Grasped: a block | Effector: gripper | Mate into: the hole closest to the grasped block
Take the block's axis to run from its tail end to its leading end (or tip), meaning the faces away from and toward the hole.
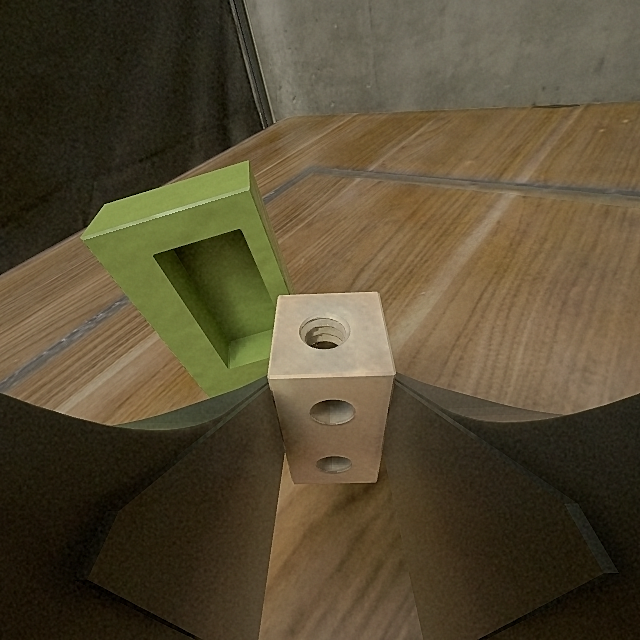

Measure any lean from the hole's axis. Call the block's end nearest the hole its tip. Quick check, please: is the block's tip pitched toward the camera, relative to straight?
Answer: Yes
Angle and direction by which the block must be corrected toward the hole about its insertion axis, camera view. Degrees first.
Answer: 11° counterclockwise
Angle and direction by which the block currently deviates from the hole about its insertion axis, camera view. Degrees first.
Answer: 11° clockwise
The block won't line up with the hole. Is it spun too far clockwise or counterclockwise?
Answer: It's spun 11° too far clockwise.
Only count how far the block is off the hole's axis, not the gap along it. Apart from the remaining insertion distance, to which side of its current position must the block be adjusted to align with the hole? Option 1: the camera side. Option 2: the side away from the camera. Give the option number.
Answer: 1
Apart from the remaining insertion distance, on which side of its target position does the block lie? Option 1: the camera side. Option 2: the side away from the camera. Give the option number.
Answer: 2
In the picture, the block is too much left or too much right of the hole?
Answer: Too much right
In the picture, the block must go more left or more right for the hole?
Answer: More left
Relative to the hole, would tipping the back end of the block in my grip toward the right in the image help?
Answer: Yes
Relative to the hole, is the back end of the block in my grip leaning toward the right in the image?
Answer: No
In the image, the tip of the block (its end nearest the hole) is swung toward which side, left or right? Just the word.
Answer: right
